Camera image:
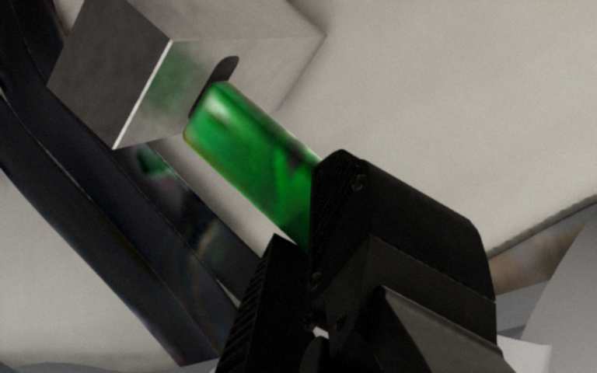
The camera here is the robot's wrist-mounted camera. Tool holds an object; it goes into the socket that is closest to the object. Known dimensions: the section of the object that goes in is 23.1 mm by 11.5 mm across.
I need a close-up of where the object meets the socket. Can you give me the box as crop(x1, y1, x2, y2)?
crop(90, 60, 320, 290)
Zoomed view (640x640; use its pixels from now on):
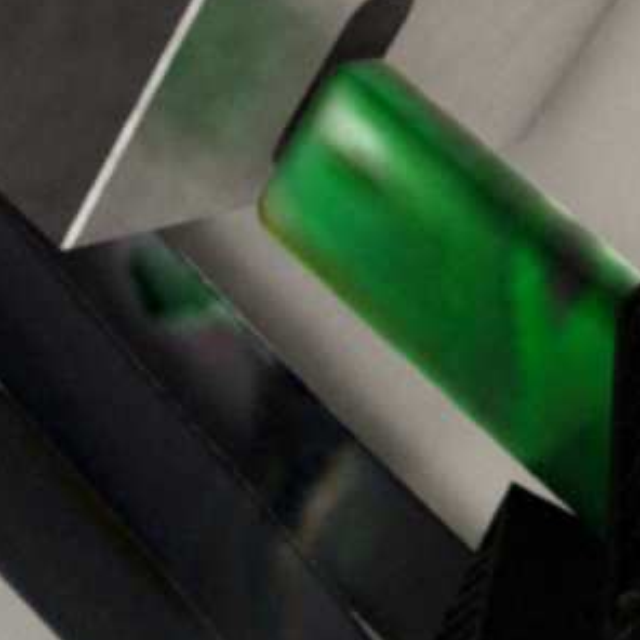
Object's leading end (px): x=309, y=130
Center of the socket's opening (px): x=343, y=78
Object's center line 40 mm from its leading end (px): x=575, y=371
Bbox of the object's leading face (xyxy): [248, 50, 370, 207]
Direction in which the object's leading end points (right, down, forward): [-0.72, -0.65, 0.25]
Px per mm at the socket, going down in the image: 9.2
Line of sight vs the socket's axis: 67 degrees
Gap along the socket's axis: 2 mm
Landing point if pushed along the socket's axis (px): x=298, y=120
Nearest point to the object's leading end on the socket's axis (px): x=354, y=88
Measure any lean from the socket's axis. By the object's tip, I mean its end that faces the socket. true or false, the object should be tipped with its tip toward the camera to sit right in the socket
true
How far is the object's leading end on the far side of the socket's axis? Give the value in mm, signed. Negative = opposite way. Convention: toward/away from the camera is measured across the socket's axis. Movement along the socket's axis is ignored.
-2
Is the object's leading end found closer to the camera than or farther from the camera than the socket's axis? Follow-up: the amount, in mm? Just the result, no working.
Closer, 2 mm
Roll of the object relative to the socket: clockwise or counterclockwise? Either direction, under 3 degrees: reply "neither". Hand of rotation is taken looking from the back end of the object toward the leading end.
neither
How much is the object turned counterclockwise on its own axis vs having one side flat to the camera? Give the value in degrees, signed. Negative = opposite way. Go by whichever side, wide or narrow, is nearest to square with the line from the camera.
29
